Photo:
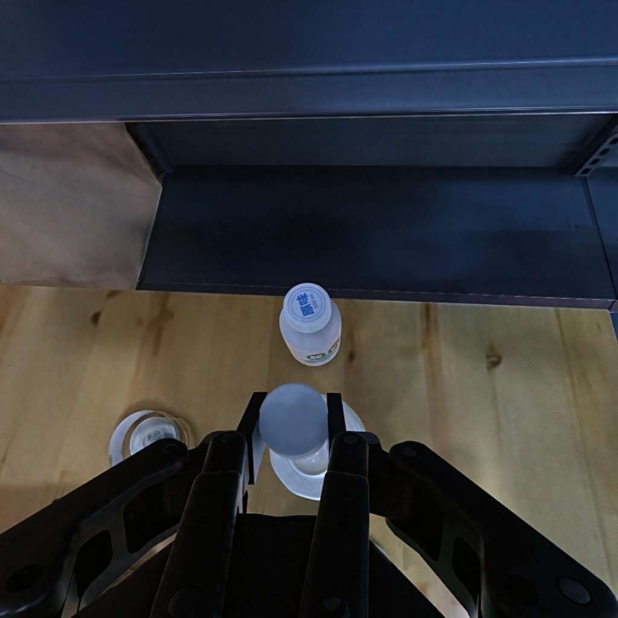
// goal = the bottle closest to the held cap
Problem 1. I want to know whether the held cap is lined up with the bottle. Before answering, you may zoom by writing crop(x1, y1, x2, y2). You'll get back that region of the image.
crop(220, 350, 400, 530)
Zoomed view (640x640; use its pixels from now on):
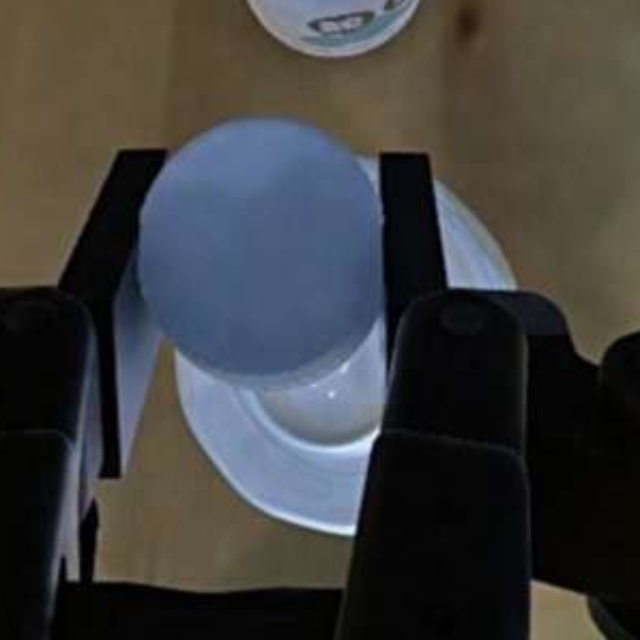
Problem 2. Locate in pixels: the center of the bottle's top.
(325, 352)
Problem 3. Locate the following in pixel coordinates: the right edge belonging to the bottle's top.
(417, 352)
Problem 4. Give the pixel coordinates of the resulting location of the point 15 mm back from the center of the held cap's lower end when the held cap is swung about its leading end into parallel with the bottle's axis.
(257, 259)
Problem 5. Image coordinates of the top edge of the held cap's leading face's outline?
(273, 144)
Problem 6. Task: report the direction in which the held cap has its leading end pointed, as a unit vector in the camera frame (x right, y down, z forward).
[0.06, 0.49, 0.87]
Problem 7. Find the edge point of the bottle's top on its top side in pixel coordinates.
(325, 256)
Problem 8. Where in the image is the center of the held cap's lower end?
(270, 262)
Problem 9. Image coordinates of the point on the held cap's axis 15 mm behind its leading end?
(258, 236)
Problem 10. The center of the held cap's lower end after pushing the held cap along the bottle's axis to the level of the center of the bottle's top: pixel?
(283, 265)
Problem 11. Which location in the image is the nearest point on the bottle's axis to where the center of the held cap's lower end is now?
(317, 359)
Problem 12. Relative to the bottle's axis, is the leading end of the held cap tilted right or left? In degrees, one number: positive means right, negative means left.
0
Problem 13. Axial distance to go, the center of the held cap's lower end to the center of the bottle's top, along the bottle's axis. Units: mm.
Can't tell exactly from nearly end-on: about 12 to 31 mm. A look from the side would settle it.
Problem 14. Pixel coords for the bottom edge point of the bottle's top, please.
(326, 453)
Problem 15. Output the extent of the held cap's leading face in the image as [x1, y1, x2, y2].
[153, 144, 389, 392]
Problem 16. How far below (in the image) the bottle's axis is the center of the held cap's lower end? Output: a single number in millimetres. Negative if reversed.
-11.3
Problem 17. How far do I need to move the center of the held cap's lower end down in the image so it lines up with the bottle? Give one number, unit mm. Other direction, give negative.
11.3
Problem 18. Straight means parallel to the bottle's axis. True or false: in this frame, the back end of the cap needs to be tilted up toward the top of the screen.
False
